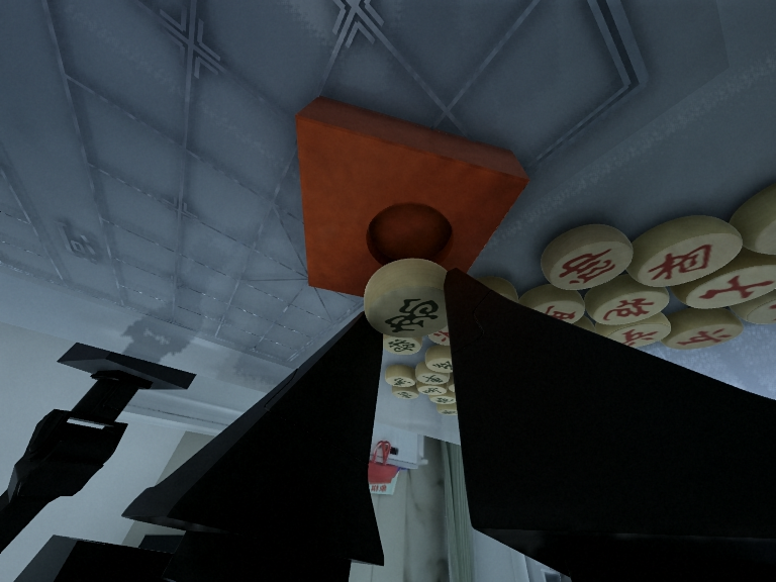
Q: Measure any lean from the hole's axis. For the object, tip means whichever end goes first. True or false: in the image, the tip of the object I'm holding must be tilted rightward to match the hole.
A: True
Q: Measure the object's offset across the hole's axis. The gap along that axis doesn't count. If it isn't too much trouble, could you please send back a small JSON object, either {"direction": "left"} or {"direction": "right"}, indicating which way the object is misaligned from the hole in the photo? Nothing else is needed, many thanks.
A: {"direction": "right"}
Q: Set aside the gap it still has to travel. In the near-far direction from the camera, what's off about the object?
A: It's too far from the camera.
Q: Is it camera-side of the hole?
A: No.
